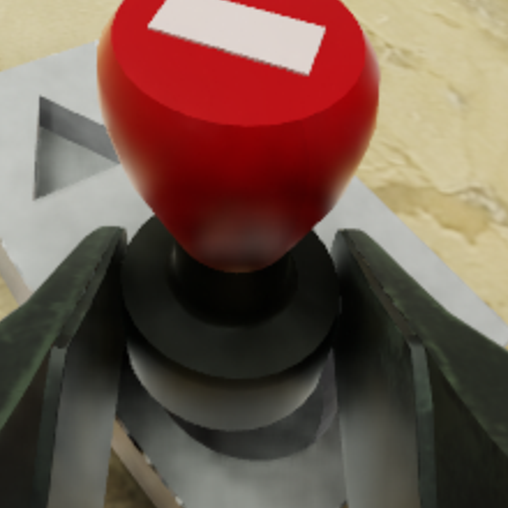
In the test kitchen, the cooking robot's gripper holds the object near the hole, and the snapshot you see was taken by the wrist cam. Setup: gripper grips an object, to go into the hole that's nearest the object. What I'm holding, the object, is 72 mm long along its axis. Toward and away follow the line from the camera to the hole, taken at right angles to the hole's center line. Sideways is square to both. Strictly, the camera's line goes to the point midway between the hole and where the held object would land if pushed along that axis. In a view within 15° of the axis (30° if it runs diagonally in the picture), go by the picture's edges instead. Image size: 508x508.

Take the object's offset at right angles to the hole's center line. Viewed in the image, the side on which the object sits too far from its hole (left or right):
Left
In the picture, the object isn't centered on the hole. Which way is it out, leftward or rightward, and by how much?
Leftward, 6 mm
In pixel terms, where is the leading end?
(225, 338)
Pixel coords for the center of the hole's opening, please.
(246, 364)
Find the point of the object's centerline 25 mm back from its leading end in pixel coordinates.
(224, 269)
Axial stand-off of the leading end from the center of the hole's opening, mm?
5 mm
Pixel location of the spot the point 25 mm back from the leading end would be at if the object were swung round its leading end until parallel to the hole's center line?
(257, 273)
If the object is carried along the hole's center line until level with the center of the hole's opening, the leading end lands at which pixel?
(219, 349)
